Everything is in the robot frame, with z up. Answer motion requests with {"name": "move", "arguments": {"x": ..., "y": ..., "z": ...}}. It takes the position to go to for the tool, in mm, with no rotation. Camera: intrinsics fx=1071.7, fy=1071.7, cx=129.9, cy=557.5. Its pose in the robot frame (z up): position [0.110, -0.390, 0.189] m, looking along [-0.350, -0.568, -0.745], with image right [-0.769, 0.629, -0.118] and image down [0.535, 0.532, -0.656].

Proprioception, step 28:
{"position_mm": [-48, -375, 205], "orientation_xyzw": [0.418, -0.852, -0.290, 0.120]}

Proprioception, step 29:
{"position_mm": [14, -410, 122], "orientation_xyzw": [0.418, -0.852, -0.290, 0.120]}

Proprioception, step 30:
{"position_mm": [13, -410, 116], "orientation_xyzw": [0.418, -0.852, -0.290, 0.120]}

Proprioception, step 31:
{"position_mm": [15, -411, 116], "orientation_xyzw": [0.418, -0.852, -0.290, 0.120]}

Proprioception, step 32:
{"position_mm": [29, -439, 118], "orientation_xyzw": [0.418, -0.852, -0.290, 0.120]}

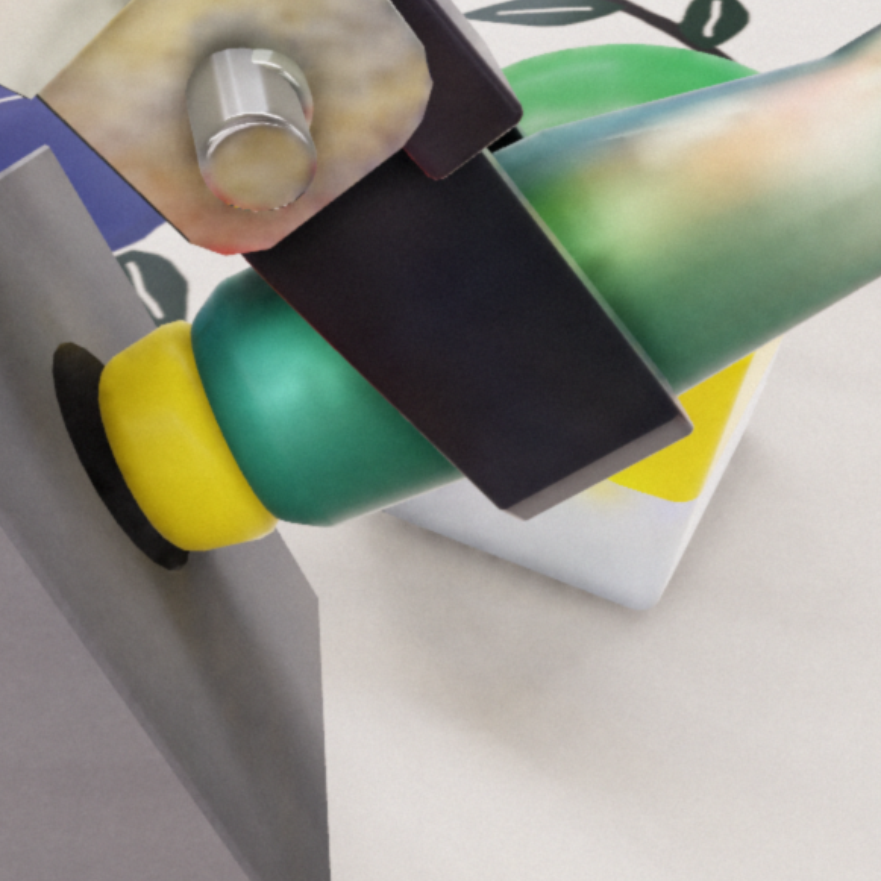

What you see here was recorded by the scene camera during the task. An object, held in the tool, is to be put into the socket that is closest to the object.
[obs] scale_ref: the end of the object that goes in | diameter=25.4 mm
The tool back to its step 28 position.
{"name": "move", "arguments": {"x": -48, "y": -375, "z": 205}}

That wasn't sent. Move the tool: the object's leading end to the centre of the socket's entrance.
{"name": "move", "arguments": {"x": 30, "y": -440, "z": 119}}
